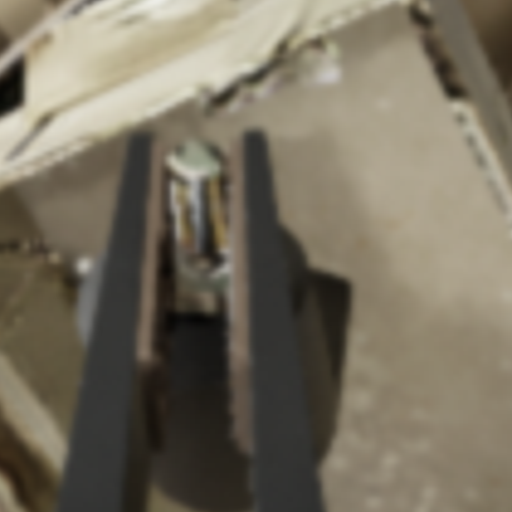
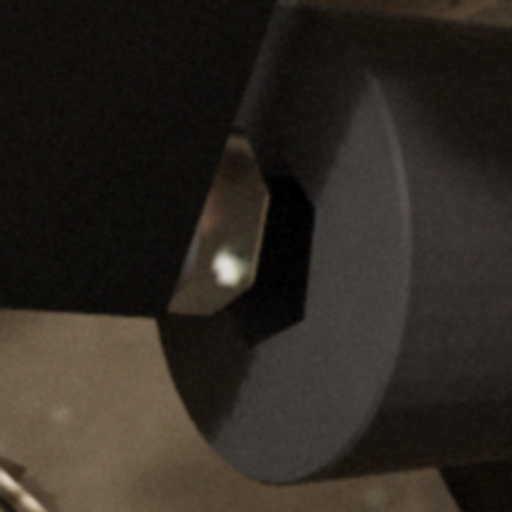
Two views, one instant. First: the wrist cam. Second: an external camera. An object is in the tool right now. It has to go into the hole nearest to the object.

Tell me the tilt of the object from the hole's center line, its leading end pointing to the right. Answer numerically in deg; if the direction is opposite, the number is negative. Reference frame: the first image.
-9
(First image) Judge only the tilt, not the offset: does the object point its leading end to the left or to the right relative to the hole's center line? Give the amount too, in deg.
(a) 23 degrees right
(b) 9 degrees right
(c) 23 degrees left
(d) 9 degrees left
d
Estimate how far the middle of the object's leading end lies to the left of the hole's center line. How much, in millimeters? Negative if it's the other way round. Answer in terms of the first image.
-3.1
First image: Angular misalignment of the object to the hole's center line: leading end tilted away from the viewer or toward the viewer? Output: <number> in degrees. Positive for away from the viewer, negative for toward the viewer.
4
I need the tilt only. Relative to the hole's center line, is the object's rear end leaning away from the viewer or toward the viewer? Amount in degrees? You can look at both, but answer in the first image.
toward, 4 degrees
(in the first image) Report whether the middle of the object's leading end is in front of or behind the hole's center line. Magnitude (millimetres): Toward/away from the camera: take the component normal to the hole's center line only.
in front, 1.0 mm
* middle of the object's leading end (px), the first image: (205, 280)
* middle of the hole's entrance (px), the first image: (190, 286)
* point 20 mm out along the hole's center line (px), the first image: (166, 215)
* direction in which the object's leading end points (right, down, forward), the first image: [0.05, 0.77, 0.64]
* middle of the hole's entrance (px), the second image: (259, 244)
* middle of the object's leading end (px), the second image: (233, 223)
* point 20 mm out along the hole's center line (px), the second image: (62, 245)
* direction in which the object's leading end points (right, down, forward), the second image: [0.85, 0.09, 0.52]
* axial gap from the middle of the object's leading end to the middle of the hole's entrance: 1.3 mm
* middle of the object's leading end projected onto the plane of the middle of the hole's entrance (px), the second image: (245, 223)
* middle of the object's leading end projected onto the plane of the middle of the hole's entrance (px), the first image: (207, 285)
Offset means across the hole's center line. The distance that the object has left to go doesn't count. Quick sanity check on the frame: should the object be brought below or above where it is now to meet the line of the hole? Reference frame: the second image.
Below
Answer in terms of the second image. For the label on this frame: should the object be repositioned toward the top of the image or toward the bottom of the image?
Bottom
